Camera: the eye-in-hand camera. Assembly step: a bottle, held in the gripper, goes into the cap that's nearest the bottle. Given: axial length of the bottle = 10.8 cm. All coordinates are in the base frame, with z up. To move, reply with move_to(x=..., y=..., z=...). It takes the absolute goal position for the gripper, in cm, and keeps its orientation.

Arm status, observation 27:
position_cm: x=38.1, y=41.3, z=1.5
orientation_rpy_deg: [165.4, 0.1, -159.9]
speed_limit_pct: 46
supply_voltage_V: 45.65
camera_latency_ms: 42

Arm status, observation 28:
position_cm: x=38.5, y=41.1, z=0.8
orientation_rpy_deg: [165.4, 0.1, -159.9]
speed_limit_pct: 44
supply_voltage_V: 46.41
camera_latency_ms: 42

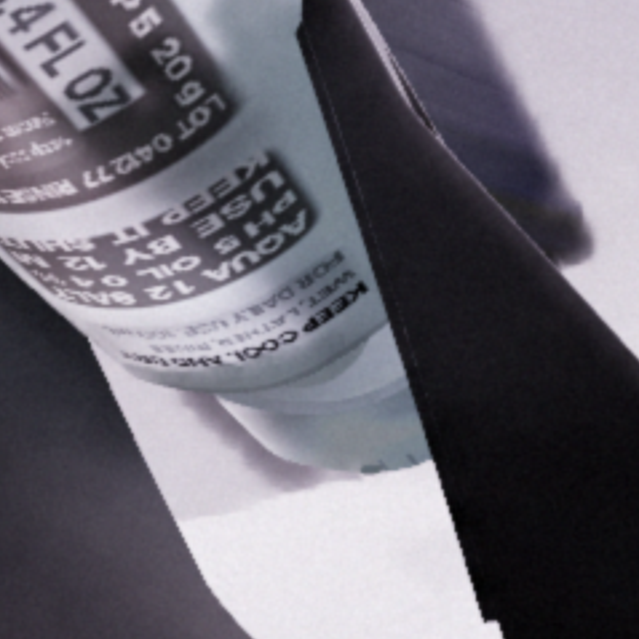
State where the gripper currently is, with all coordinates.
x=38.5, y=41.1, z=0.8

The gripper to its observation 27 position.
move_to(x=38.1, y=41.3, z=1.5)
